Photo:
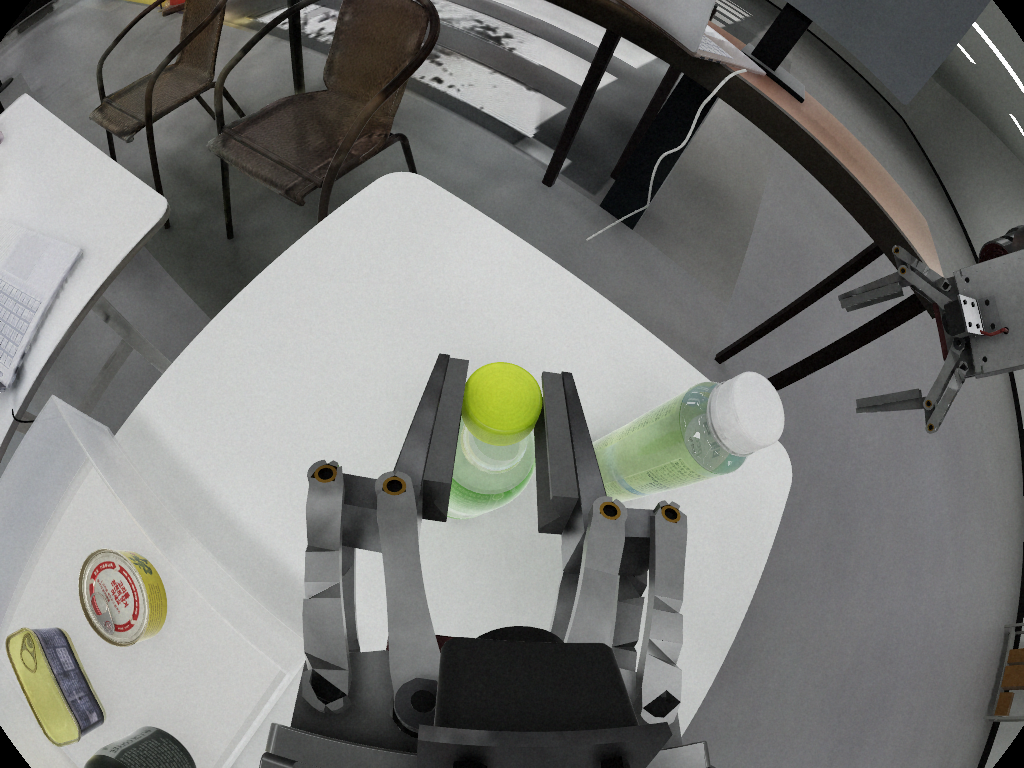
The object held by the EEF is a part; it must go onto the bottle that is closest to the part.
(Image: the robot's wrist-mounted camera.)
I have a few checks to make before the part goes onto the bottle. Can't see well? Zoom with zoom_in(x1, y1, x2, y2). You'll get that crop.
zoom_in(440, 370, 570, 500)
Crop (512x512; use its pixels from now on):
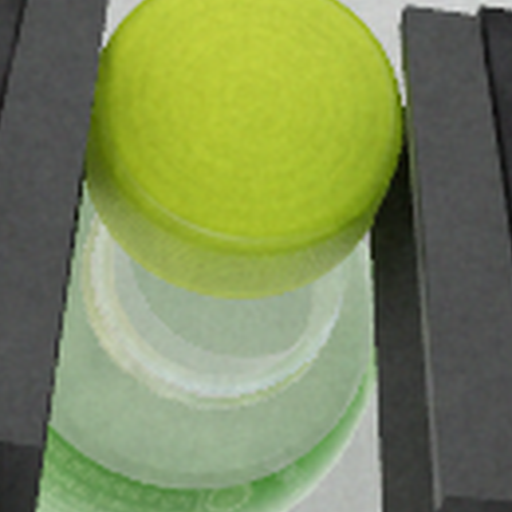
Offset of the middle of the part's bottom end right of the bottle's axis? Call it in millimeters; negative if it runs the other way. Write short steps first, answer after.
Lower end at [234, 155], bottle at [241, 244]
Gap along the axis ≈ 21.1 mm
Pushed straight on, it lands at [194, 211]
Its miss has a component of 47.7 px left
Scale that way ≈ 8.8 px/mm
Offset = 47.7 / 8.8 = 5.4 mm
Answer: -5.4
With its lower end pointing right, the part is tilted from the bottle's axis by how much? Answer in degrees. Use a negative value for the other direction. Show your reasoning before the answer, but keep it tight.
Lower end at [234, 155]
10 mm back along its center line: [246, 113]
If it were straight, that would be at [257, 124]
The difference has a component of 10.3 px left
At about 10.37 px/mm, that's 10.3 / 10.37 = 1.0 mm
Its tail end leans asin(1.0 / 10) = 6° that way, so its lower end points right
Answer: 6
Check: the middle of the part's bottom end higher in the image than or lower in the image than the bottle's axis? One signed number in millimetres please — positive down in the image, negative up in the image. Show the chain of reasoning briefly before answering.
Lower end at [234, 155], bottle at [241, 244]
Gap along the axis ≈ 21.1 mm
Pushed straight on, it lands at [194, 211]
Its miss has a component of 30.3 px up in the image
Scale that way ≈ 8.64 px/mm
Offset = 30.3 / 8.64 = 3.5 mm
Answer: -3.5
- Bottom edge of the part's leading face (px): [235, 300]
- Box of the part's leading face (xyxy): [81, 20, 383, 300]
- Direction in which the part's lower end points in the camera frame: [-0.14, 0.45, 0.88]
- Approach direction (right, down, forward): [-0.24, 0.35, 0.91]
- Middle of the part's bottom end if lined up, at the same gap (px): [287, 192]
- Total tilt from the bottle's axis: 8°
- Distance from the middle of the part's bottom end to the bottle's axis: 6.5 mm
